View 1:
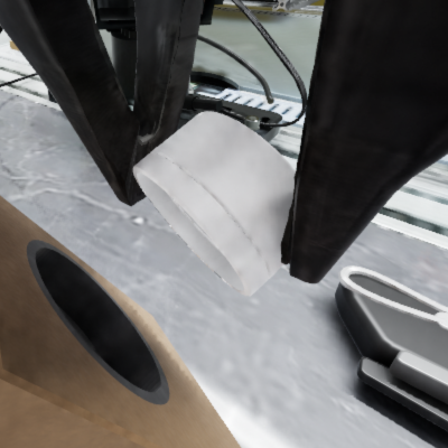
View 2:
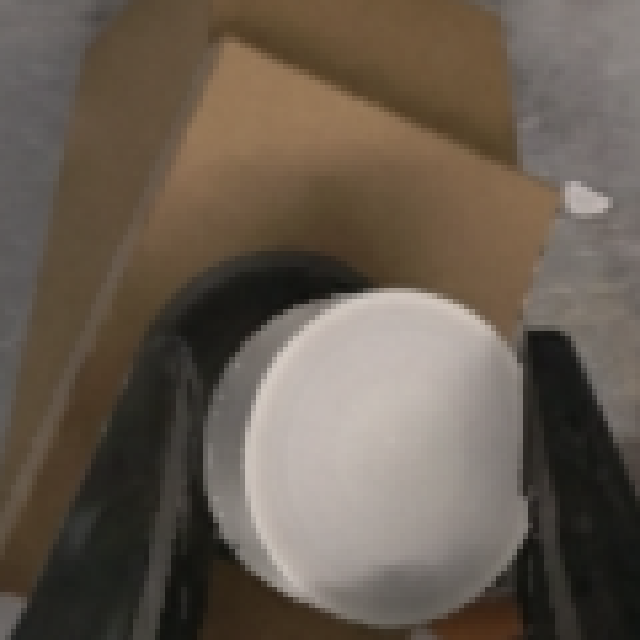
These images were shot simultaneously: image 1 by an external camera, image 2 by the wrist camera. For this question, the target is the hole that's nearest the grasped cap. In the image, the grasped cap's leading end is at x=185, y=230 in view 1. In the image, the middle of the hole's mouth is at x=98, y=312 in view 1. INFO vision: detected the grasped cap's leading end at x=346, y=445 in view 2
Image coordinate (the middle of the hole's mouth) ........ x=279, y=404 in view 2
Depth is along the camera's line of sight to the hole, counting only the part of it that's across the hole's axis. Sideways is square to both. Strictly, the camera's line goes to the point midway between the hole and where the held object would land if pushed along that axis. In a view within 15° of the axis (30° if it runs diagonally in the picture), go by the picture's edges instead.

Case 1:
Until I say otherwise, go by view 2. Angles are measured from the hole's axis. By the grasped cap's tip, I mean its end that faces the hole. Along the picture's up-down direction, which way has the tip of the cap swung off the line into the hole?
Downward

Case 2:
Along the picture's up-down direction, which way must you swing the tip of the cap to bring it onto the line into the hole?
Upward

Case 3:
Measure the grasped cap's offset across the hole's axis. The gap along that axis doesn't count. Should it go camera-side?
Yes.
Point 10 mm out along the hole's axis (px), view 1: x=135, y=275
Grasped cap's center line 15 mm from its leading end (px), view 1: x=243, y=178
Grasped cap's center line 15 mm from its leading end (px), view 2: x=395, y=451
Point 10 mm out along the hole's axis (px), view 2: x=300, y=414
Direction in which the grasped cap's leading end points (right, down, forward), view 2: [-0.37, 0.25, 0.90]
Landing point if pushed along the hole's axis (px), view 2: x=291, y=417
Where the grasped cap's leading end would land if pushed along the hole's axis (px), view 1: x=98, y=317
